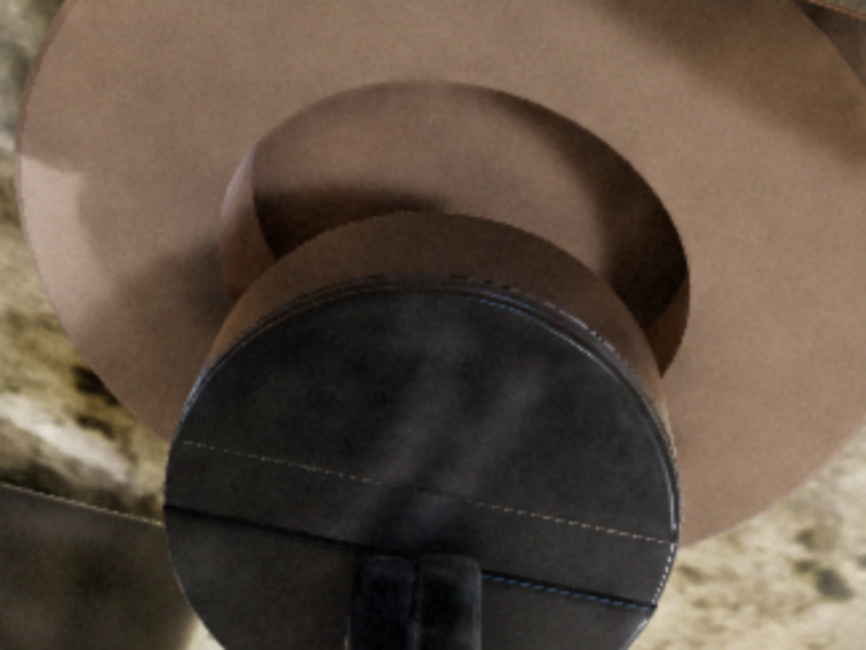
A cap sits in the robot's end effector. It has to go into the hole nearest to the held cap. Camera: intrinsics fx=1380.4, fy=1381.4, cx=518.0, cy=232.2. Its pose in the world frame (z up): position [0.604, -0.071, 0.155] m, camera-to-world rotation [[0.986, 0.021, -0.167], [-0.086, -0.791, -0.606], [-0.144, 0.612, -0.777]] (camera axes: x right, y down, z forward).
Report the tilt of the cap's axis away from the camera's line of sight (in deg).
30
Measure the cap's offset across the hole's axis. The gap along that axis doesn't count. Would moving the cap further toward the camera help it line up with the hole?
Yes
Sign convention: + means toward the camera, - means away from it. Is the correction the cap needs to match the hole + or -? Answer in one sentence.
The correction is +.
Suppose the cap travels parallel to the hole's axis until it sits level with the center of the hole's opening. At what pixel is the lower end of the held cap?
(447, 375)
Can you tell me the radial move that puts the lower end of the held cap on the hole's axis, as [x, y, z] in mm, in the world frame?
[2.2, 14.7, 0.0]
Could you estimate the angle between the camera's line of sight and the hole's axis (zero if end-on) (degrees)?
42
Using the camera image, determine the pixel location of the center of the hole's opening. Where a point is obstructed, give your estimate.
(450, 285)
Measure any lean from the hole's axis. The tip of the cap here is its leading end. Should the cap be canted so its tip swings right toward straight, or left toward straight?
Right
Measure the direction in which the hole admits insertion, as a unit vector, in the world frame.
[0.00, 0.00, -1.00]
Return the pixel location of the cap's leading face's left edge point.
(204, 371)
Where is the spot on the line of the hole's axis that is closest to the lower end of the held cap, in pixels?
(436, 334)
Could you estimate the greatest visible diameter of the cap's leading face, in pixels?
462
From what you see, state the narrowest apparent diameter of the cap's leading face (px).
405
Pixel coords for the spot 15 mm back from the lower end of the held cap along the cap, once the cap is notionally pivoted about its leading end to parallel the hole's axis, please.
(407, 523)
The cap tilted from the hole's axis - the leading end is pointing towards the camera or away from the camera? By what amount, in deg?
18° away
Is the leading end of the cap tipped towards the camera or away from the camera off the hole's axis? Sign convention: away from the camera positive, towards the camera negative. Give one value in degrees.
18
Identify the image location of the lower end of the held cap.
(433, 425)
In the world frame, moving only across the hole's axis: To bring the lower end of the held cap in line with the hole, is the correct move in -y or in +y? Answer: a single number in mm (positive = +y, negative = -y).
14.7
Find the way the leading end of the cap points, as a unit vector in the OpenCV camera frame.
[0.01, -0.37, 0.93]
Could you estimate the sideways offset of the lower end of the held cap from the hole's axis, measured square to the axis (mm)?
14.8
